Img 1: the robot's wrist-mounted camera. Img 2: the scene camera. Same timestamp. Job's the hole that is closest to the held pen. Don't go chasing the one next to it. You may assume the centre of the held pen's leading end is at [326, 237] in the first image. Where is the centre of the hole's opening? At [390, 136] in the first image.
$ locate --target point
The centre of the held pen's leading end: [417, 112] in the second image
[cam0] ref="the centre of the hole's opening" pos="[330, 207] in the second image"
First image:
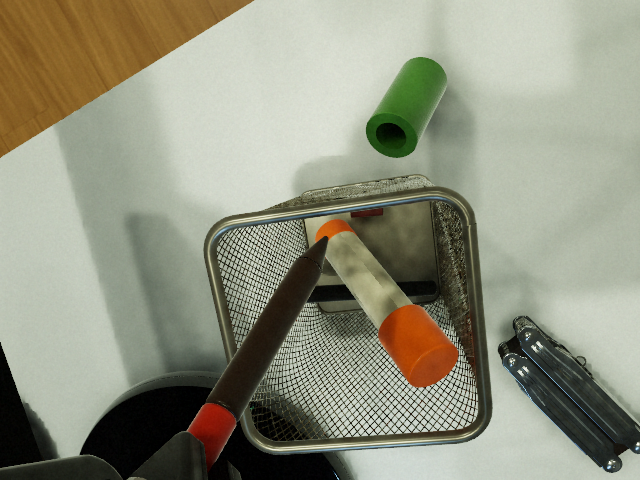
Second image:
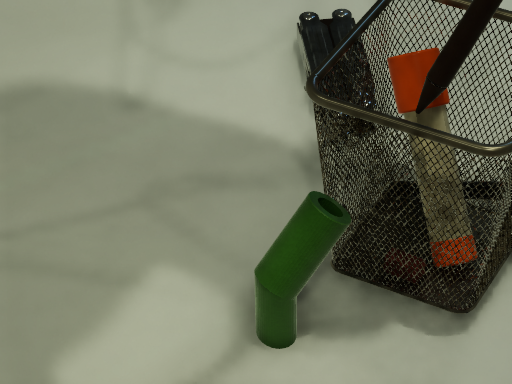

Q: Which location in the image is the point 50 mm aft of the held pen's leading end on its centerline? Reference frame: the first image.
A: [262, 343]

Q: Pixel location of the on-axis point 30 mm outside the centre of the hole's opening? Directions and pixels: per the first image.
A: [364, 183]

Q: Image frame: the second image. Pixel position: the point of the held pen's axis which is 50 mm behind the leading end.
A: [478, 15]

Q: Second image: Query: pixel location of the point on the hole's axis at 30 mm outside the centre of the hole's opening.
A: [369, 153]

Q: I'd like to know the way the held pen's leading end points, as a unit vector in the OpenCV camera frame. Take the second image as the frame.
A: [-0.46, 0.78, 0.43]

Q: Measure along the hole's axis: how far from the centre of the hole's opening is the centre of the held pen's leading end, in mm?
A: 56.0 mm

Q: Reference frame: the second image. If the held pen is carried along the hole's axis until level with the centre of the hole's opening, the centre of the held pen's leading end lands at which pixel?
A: [343, 213]

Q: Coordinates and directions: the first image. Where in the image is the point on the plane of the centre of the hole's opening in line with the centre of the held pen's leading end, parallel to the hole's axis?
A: [380, 144]

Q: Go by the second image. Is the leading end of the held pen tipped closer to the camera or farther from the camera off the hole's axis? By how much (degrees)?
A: farther, 5°

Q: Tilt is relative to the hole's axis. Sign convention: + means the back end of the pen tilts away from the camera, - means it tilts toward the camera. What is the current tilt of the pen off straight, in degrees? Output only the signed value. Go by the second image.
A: -5

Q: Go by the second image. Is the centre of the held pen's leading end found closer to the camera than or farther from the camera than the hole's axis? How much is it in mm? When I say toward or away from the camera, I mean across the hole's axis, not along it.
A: farther, 3.0 mm

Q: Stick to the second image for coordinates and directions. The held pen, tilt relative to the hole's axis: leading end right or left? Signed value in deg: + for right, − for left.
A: 4
